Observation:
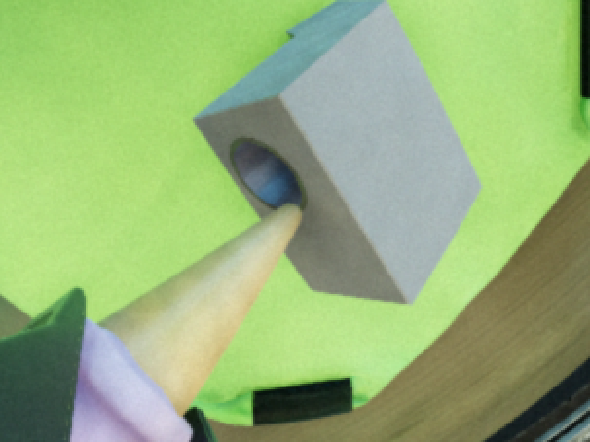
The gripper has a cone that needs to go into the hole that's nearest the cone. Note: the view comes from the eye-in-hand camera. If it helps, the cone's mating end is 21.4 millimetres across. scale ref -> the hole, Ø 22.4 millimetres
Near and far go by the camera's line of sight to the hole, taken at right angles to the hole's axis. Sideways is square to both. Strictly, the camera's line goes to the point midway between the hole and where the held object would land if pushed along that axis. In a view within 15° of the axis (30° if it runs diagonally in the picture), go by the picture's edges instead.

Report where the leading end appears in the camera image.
(297, 207)
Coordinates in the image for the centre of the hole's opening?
(266, 177)
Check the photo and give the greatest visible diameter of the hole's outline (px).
85 px
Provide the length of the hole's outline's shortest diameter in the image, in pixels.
42 px
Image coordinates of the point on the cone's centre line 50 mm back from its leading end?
(155, 351)
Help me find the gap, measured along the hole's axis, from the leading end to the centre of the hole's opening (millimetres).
2 mm
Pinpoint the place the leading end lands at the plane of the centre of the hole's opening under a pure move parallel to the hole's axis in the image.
(301, 202)
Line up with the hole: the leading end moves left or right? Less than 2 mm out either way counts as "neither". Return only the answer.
left
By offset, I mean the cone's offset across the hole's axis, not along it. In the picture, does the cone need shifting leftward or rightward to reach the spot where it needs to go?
It needs shifting leftward.
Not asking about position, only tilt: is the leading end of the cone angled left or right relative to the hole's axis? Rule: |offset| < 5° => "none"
none
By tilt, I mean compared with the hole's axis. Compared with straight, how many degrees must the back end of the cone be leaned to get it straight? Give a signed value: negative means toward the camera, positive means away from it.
-6°
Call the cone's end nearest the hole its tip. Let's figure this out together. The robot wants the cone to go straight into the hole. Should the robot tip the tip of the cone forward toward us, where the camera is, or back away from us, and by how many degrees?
Back away from us, 6 degrees.
